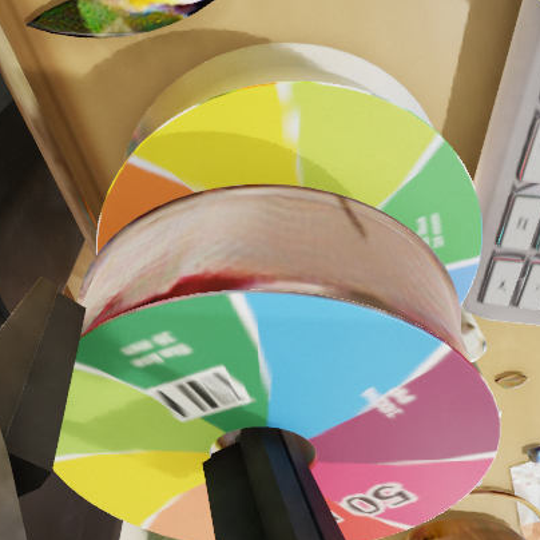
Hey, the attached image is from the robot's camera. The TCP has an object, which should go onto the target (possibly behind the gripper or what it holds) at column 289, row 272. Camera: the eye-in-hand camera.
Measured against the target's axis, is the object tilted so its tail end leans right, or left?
left

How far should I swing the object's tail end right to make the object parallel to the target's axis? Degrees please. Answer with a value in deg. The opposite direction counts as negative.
4

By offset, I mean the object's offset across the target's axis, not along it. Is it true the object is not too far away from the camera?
No

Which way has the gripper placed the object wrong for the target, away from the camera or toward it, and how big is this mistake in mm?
Away from the camera, 9.8 mm.

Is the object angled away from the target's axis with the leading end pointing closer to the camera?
yes

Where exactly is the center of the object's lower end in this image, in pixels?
(266, 342)

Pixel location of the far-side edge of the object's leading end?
(278, 443)

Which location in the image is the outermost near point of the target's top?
(278, 82)

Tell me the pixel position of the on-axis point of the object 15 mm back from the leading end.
(265, 380)

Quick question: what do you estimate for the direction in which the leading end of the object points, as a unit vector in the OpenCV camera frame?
[0.04, -0.64, 0.77]

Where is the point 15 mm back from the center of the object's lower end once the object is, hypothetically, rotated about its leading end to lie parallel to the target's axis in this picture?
(268, 378)

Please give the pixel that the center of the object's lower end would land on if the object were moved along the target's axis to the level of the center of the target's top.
(264, 296)

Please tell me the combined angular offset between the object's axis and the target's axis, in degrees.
6
